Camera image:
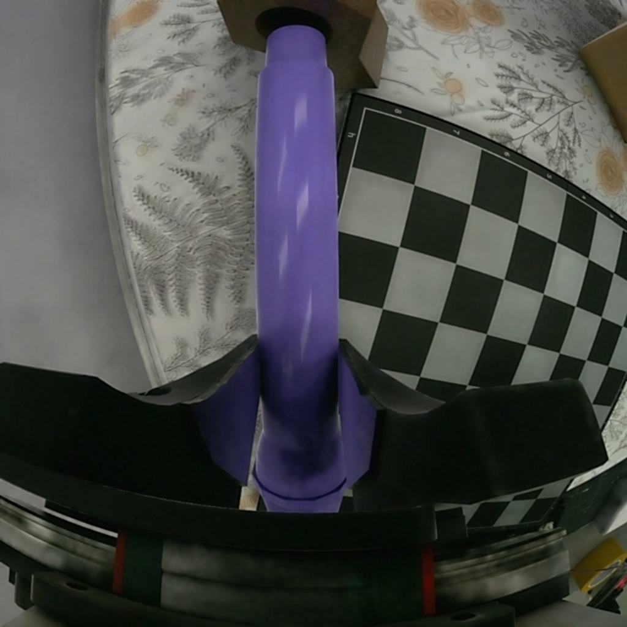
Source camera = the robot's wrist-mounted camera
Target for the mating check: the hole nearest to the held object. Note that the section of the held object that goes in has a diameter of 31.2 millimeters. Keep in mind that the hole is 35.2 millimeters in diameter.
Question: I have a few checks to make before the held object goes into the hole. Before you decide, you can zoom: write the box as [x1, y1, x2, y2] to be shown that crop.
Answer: [160, 0, 540, 380]
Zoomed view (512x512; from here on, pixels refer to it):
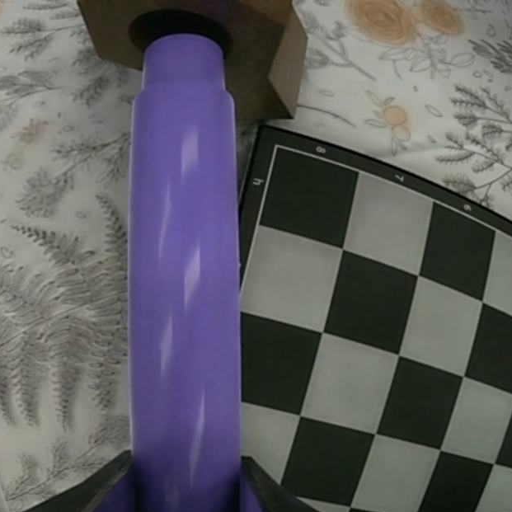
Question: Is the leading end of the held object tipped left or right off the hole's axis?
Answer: Left
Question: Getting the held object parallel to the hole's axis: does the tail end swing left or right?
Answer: Left
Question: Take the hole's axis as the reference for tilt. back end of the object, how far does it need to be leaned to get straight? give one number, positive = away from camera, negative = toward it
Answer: +3°
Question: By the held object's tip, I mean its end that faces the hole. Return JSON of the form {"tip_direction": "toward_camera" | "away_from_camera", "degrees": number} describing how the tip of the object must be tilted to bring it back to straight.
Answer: {"tip_direction": "toward_camera", "degrees": 3}
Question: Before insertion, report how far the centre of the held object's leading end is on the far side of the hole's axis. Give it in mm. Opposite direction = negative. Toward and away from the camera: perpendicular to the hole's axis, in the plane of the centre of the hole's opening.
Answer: -1.5
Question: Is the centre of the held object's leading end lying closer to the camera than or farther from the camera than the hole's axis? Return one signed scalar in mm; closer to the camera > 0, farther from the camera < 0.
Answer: 1.5
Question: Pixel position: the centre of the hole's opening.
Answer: (180, 39)
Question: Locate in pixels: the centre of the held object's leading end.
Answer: (183, 53)
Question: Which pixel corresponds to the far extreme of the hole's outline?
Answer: (174, 63)
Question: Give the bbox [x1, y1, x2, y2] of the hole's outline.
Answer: [127, 9, 233, 65]
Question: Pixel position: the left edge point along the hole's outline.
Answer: (127, 30)
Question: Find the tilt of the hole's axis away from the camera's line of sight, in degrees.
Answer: 56
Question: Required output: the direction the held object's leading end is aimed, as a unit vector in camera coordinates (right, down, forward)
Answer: [-0.01, -0.97, -0.23]
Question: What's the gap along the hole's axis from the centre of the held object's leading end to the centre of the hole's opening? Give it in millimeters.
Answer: 6.3 mm
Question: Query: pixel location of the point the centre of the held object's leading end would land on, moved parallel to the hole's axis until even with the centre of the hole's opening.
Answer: (187, 38)
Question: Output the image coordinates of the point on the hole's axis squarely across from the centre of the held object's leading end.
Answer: (176, 53)
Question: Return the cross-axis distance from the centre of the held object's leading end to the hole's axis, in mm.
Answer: 2.6
